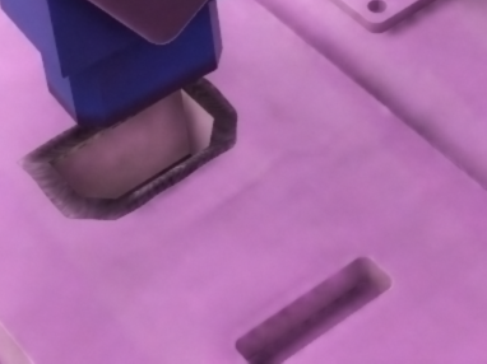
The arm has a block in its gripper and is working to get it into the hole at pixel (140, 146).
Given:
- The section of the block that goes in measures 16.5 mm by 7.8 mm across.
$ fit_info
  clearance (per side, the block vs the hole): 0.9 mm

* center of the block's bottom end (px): (141, 75)
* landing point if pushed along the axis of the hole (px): (164, 234)
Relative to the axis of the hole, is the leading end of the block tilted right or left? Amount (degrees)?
right, 1°
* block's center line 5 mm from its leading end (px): (134, 37)
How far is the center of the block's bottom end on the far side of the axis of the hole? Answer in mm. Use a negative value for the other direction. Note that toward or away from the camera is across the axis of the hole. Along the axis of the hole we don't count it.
-13
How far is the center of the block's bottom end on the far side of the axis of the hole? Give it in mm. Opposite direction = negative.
-13
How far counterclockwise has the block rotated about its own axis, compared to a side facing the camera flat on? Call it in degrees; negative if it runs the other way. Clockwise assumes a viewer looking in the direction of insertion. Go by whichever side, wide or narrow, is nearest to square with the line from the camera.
25
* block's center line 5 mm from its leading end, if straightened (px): (135, 37)
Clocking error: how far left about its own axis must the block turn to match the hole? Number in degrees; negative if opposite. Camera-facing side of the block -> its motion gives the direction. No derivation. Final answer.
-4
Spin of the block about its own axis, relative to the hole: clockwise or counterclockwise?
clockwise
